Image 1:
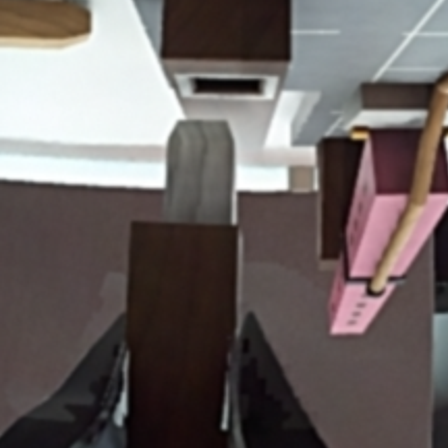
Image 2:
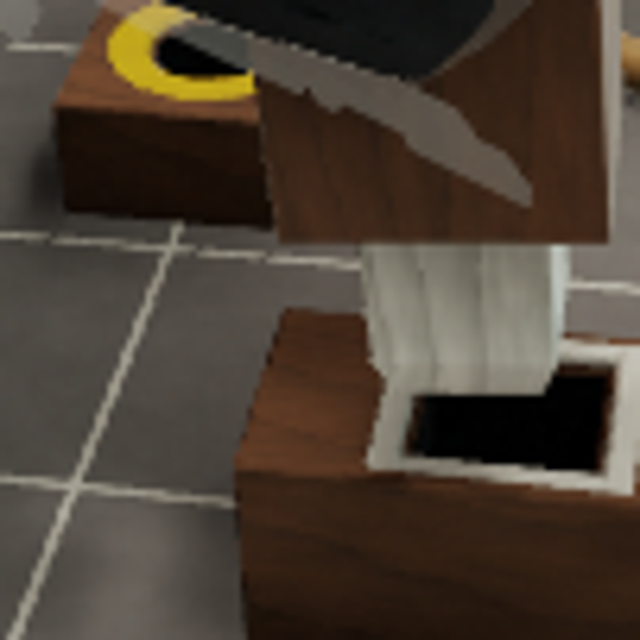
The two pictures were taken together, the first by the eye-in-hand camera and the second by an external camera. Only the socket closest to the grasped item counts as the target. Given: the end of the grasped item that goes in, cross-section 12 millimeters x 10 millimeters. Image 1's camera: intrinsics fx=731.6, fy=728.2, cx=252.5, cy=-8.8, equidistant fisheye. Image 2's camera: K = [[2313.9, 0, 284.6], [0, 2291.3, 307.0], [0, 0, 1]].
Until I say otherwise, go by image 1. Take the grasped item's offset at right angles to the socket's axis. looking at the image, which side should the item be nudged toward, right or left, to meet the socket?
right

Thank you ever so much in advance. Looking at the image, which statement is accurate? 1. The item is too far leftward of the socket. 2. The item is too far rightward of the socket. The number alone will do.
1

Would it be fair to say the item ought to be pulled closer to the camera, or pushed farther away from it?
pushed

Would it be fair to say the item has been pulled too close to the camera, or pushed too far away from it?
pulled

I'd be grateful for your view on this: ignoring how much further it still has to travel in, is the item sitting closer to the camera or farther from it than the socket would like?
closer

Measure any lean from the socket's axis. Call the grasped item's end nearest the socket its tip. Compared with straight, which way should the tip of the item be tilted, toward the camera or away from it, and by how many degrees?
Toward the camera, 4°

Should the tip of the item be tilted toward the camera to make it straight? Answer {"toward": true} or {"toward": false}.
{"toward": true}
